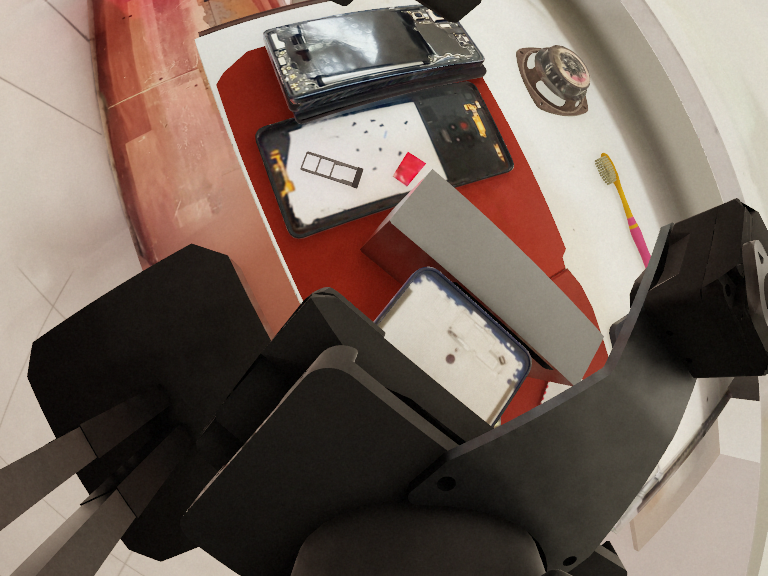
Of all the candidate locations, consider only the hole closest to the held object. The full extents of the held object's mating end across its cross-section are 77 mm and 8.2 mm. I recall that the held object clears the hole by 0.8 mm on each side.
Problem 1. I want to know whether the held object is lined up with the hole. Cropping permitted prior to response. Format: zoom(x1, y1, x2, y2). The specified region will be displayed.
zoom(350, 160, 640, 450)
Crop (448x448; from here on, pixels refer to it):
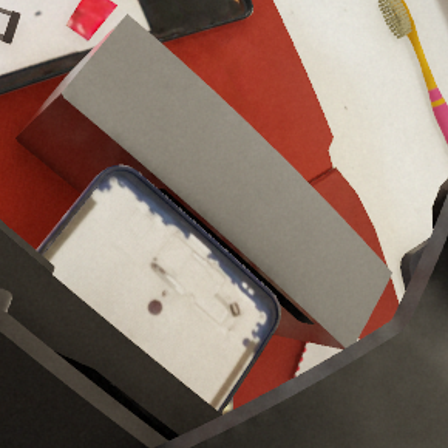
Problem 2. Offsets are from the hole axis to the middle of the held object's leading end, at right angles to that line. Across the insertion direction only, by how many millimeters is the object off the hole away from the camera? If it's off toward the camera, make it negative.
-18.0 mm
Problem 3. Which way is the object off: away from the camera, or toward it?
toward
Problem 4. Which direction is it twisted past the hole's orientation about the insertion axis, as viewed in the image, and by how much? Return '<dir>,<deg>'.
counterclockwise,4
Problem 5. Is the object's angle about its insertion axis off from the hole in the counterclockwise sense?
Yes.
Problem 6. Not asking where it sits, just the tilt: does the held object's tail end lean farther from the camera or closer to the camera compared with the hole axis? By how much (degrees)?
closer, 4°
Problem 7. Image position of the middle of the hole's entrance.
(238, 261)
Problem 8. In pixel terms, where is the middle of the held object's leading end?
(204, 235)
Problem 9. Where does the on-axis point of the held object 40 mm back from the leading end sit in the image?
(131, 337)
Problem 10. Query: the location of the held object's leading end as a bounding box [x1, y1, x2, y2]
[122, 162, 281, 300]
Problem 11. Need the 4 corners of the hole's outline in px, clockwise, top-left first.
(151, 190), (163, 188), (315, 325), (299, 322)
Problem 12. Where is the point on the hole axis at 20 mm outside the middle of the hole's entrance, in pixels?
(207, 308)
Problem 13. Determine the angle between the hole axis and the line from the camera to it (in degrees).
73°
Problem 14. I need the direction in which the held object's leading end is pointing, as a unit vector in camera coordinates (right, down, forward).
[0.61, -0.74, 0.27]
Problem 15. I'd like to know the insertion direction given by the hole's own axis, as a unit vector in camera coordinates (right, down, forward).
[0.60, -0.77, 0.21]
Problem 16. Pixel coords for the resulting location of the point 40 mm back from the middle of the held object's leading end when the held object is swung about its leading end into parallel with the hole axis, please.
(132, 339)
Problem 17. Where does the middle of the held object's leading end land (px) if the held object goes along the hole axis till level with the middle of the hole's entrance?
(212, 223)
